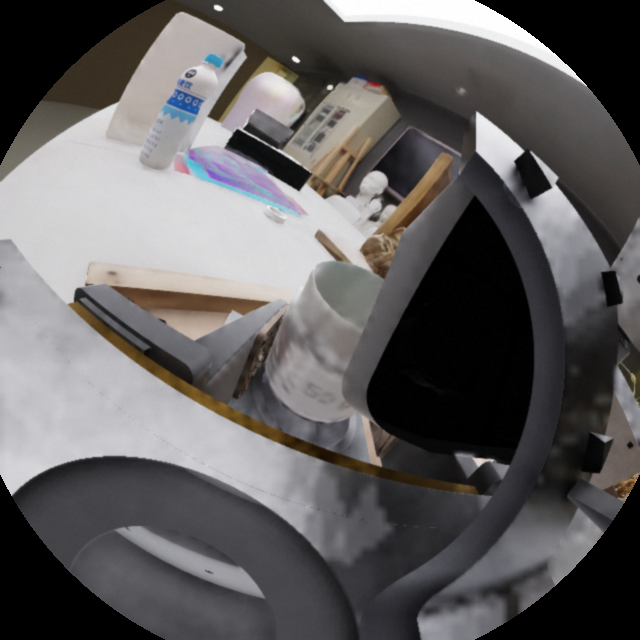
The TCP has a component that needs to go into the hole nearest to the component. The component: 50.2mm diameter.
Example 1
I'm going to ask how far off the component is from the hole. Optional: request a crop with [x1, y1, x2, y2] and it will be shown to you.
[190, 240, 430, 480]
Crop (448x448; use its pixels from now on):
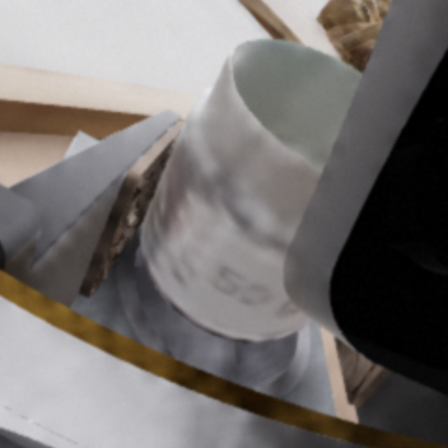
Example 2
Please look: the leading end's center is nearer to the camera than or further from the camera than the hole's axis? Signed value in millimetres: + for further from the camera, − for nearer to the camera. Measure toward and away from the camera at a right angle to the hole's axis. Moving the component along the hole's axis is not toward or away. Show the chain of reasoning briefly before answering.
Leading end at (235, 255), hole at (223, 295)
Gap along the axis ≈ 10.1 mm
Pushed straight in, it lands at (213, 275)
Its miss has a component of 4.7 px further from the camera
Scale that way ≈ 2.46 px/mm
Offset = 4.7 / 2.46 = 1.9 mm
=> 1.9
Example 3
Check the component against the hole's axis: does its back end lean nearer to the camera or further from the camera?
Nearer
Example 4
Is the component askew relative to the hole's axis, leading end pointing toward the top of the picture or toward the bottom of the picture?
Down
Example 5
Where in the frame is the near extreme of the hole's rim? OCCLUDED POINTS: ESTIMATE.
(165, 345)
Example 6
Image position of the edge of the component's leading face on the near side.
(171, 311)
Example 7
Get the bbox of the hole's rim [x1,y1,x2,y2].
[134, 214, 298, 387]
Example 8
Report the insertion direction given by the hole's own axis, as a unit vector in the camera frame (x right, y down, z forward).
[-0.60, 0.65, 0.46]
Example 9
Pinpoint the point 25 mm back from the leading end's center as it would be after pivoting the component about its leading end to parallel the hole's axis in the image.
(300, 197)
